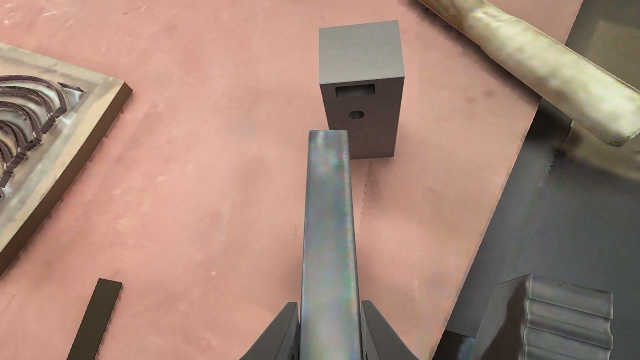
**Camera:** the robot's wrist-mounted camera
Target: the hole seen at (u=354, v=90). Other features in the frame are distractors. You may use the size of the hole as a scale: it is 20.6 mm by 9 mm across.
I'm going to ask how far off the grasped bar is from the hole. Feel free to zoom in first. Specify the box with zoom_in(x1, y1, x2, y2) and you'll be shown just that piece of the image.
zoom_in(170, 50, 400, 280)
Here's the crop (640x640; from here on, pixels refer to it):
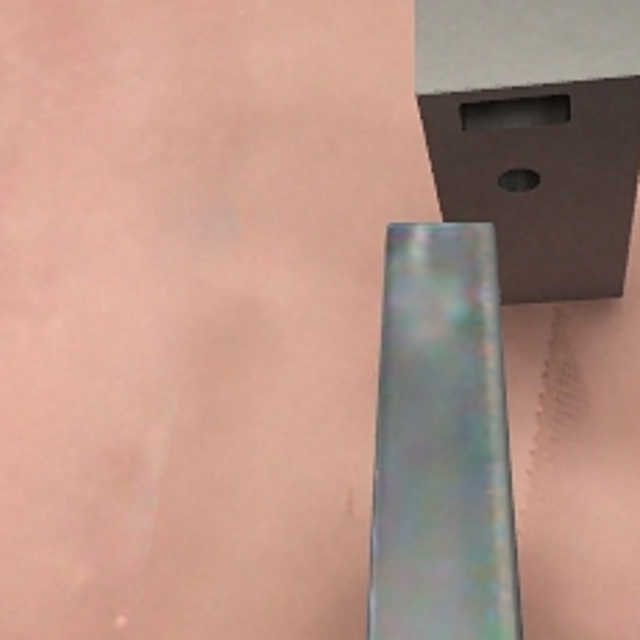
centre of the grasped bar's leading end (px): (440, 236)
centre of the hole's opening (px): (514, 113)
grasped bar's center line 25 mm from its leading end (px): (441, 335)
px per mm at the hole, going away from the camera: 3.3
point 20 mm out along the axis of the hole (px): (519, 206)
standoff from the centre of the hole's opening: 23.3 mm
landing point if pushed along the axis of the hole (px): (438, 129)
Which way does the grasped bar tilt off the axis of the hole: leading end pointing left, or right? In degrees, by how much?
0.6° left
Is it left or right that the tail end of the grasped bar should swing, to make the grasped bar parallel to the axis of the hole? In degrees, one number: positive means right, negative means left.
-0.6
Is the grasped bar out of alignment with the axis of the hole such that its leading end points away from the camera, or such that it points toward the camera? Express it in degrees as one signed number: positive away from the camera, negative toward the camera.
20.0
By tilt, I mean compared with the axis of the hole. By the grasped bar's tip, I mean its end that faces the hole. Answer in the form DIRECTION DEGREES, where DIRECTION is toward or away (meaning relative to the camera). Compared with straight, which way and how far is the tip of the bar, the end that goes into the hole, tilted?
away 20.0
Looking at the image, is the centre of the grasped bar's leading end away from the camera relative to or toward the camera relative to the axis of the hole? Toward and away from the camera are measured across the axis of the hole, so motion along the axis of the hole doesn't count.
away
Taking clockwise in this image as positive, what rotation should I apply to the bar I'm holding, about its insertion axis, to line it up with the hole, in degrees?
-6.7°
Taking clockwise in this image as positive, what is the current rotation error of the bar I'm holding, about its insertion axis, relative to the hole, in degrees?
+6.7°
